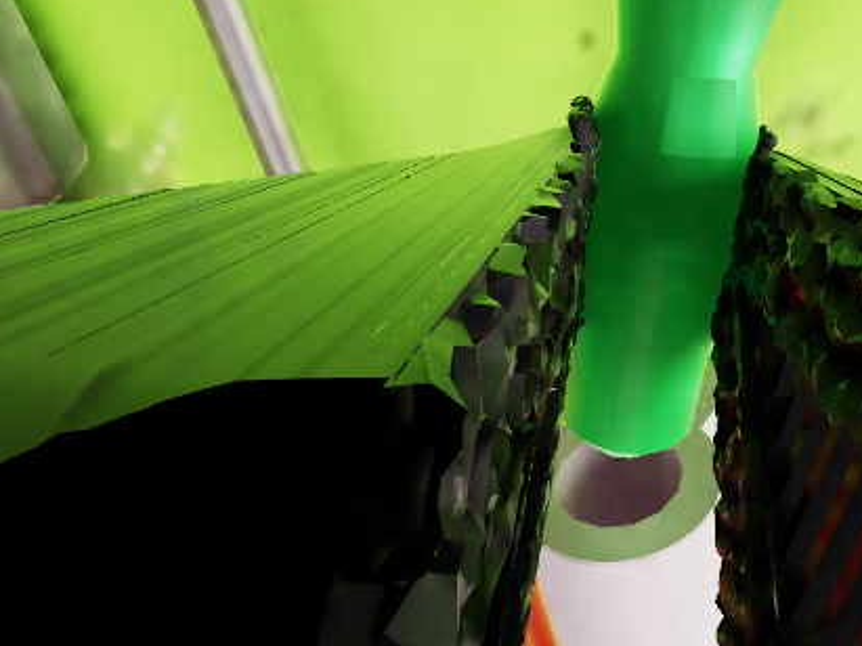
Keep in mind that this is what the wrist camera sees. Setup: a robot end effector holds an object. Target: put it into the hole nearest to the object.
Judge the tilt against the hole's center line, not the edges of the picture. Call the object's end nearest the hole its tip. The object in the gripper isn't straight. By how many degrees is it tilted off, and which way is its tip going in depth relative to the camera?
4°, tip away from the camera
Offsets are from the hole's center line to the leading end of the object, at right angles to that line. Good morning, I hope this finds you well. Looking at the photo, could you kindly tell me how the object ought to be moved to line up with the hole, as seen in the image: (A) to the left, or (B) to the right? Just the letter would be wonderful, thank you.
A
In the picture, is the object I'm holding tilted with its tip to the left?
Yes
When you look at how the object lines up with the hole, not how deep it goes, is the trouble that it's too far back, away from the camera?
No
